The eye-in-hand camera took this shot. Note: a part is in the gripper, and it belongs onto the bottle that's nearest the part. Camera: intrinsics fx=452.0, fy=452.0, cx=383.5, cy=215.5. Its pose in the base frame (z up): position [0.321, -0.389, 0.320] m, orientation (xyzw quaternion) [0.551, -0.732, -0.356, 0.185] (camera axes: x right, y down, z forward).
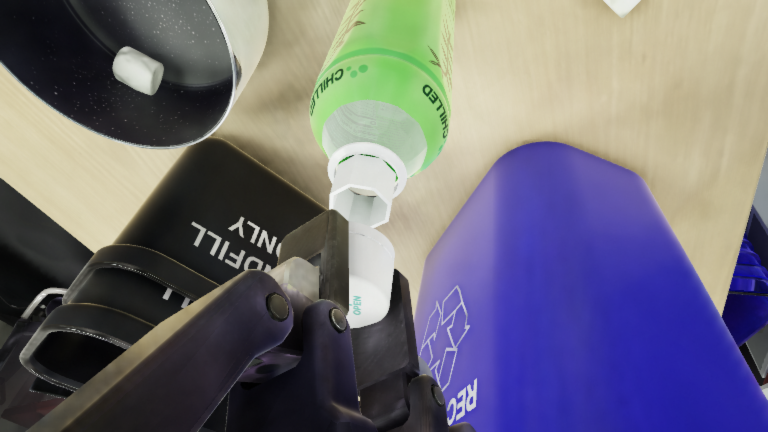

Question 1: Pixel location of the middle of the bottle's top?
(359, 207)

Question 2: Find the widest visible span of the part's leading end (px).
90 px

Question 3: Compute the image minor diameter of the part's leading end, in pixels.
56 px

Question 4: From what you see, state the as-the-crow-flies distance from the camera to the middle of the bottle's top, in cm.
17.1 cm

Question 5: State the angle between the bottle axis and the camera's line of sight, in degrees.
47 deg

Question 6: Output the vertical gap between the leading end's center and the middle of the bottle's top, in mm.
24.9 mm

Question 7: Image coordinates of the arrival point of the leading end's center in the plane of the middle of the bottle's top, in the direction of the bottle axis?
(361, 198)

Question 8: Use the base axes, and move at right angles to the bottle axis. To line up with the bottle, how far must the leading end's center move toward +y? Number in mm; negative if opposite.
2.6

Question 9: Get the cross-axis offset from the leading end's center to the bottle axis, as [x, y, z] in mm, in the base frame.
[-4.5, 2.6, 0.0]

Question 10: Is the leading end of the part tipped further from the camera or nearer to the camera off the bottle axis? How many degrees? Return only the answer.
Further, 1 deg

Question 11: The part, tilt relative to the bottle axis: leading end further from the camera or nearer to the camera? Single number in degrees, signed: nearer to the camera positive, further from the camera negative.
-1

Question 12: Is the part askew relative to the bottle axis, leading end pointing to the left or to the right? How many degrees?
Left, 1 deg

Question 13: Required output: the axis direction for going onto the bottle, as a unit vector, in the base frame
[0.00, 0.00, -1.00]

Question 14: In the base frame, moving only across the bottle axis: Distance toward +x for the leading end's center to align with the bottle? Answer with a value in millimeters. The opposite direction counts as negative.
-4.5

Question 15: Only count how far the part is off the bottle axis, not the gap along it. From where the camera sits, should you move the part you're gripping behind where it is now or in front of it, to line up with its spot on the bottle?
Behind

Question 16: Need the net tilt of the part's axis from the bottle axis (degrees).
1 deg
